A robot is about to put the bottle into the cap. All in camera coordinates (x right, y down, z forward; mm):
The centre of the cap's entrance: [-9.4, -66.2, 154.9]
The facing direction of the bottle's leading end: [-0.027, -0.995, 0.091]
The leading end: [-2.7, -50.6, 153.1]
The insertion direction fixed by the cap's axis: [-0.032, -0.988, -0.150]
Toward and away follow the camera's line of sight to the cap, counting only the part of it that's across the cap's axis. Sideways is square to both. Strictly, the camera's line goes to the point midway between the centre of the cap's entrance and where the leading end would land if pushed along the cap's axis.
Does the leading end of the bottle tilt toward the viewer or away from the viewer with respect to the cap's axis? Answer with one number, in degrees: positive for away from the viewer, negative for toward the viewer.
13.9
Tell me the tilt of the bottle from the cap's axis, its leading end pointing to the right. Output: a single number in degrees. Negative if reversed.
0.6
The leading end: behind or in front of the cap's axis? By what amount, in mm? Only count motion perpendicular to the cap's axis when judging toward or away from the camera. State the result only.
In front, 4.3 mm
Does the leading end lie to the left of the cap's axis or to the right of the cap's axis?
Right
